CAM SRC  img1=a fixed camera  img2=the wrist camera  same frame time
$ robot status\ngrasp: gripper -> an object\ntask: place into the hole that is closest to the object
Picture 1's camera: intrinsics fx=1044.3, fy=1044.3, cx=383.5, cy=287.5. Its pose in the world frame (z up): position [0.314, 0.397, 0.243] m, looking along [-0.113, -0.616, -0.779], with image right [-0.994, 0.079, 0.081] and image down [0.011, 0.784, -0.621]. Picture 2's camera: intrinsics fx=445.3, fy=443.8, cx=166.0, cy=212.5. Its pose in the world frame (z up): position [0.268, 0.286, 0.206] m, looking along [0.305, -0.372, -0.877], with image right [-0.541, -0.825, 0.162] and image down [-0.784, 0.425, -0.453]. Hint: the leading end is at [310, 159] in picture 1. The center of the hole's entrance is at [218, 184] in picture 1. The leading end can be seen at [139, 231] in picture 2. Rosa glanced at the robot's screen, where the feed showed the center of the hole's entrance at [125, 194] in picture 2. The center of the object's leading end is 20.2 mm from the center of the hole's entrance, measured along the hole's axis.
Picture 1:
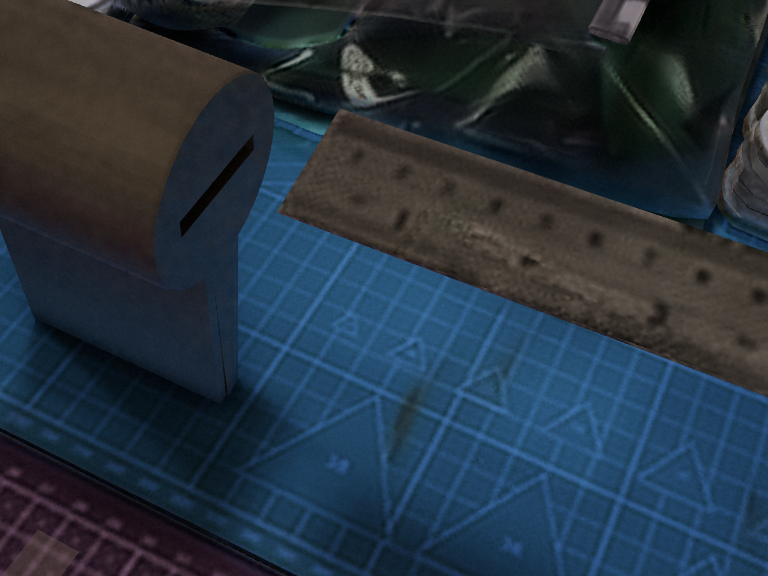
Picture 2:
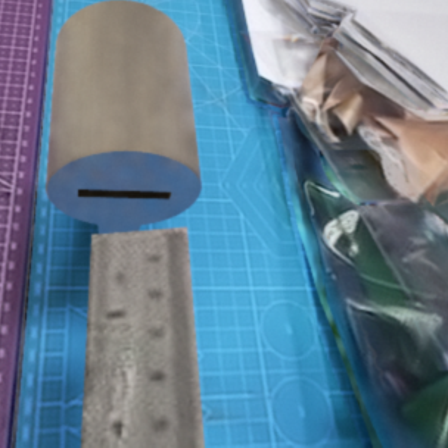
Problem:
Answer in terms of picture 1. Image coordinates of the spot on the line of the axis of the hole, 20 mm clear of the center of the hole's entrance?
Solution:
[302, 218]

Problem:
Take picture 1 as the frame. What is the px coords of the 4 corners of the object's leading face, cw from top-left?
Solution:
[339, 108], [340, 112], [279, 213], [277, 210]

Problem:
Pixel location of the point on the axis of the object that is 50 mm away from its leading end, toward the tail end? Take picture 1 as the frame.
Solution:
[546, 243]

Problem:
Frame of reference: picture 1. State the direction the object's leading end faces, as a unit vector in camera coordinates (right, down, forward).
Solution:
[-0.89, -0.34, 0.29]

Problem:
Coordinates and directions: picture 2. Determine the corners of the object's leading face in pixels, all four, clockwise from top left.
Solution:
[91, 234], [187, 226], [187, 229], [92, 236]

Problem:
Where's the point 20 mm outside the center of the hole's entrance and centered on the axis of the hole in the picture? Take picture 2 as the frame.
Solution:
[126, 251]

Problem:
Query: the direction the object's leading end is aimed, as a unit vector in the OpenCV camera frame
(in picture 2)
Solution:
[-0.04, -0.85, 0.53]

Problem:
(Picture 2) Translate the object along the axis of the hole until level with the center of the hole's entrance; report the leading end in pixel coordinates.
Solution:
[137, 169]

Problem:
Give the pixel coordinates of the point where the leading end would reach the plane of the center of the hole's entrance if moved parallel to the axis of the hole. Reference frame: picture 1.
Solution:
[221, 124]

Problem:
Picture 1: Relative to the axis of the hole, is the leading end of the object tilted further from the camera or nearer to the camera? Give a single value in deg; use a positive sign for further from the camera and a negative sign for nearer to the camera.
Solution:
4.9

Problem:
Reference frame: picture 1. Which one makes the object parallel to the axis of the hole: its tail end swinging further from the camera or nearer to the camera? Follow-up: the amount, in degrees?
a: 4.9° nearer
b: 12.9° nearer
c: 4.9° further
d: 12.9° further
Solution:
c

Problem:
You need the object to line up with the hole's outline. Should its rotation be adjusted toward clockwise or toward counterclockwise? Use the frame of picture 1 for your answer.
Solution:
It should be adjusted toward clockwise.

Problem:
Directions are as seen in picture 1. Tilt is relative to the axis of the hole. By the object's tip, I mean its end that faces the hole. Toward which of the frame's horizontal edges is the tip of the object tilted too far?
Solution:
Toward the bottom edge

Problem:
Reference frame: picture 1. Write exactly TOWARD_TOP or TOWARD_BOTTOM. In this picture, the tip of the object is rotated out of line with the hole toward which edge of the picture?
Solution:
TOWARD_BOTTOM

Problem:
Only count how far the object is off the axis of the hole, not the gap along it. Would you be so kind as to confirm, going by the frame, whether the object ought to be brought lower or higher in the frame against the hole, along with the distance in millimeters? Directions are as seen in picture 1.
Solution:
Lower, 12 mm

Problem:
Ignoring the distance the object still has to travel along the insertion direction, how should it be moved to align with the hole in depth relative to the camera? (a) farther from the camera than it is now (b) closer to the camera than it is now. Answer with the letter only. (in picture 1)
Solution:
a

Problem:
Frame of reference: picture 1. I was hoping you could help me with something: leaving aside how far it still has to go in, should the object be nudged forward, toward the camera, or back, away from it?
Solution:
back
